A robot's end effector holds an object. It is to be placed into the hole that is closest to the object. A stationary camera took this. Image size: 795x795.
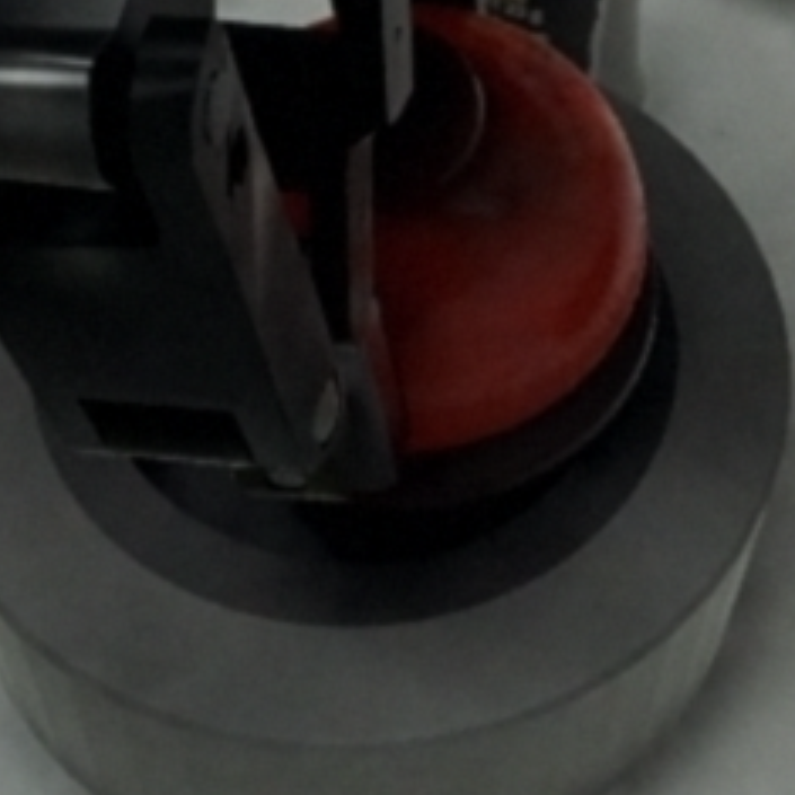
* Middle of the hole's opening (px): (359, 327)
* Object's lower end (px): (406, 289)
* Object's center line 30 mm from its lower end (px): (399, 155)
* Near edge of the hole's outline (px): (356, 562)
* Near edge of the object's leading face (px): (409, 512)
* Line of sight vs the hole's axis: 35°
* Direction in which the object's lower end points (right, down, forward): [-0.01, 0.64, 0.77]
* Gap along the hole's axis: 3.6 mm
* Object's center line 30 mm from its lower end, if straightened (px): (409, 154)
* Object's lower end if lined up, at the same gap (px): (358, 313)
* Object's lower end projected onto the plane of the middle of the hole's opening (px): (406, 304)
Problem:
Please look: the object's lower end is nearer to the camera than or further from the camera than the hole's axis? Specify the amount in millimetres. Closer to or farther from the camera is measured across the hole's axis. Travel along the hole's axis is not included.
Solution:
Further, 4.2 mm
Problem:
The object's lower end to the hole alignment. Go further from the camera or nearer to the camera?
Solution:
Nearer
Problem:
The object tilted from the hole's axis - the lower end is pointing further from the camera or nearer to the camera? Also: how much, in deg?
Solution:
Further, 1°
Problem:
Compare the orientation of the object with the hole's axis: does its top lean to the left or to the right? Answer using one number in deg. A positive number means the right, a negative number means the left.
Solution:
-2
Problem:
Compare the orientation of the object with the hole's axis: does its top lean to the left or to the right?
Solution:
Left
